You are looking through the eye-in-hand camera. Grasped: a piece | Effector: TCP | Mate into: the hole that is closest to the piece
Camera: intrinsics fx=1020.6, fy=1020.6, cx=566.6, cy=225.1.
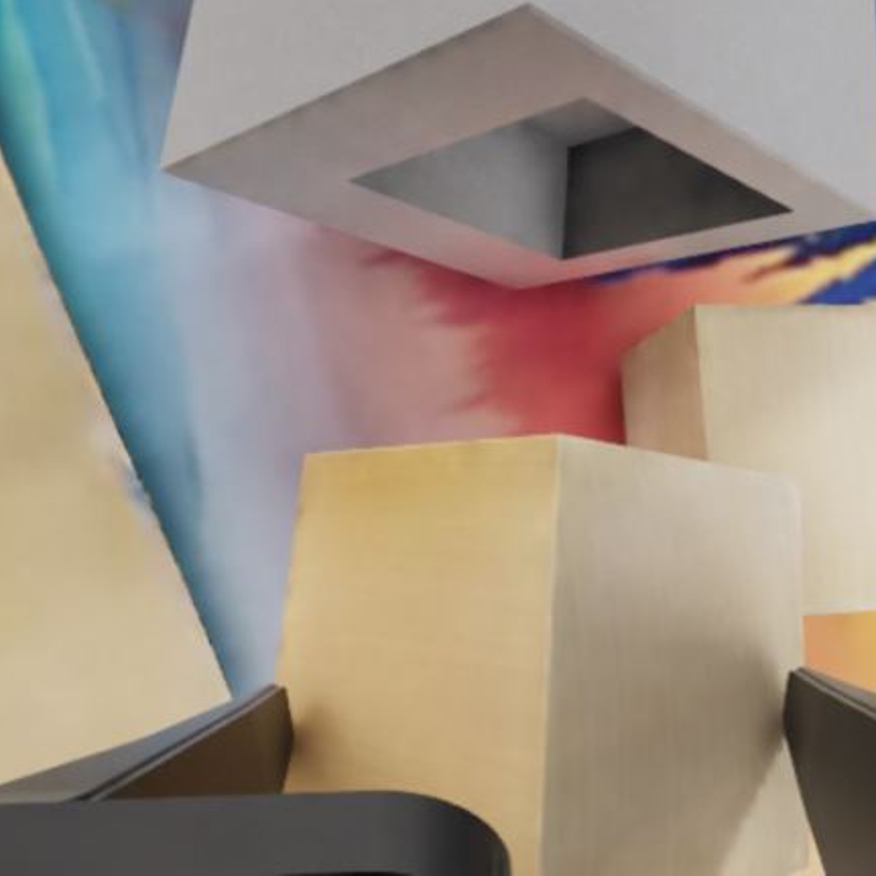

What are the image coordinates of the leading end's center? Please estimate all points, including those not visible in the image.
(552, 466)
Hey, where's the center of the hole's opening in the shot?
(570, 196)
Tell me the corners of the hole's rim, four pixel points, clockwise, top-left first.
(345, 180), (584, 96), (795, 211), (561, 260)
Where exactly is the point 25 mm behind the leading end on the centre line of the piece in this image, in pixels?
(543, 626)
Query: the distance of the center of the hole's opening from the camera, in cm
19.3 cm
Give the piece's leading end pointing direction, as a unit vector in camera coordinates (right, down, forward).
[0.05, -0.94, 0.33]
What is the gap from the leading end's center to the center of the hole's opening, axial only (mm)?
50.7
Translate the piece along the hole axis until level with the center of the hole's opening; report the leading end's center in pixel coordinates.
(570, 184)
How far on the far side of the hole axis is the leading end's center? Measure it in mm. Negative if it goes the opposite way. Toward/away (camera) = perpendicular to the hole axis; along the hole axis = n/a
-6.2
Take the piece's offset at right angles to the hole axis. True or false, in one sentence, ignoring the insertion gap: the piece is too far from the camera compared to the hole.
False, it is not too far from the camera.
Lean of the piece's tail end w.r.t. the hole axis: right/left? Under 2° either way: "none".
none
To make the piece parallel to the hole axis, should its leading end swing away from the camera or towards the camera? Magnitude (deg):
0°
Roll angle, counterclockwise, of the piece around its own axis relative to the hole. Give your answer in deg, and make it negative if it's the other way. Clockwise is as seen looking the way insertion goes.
0
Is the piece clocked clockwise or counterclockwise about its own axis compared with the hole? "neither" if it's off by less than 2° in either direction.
neither
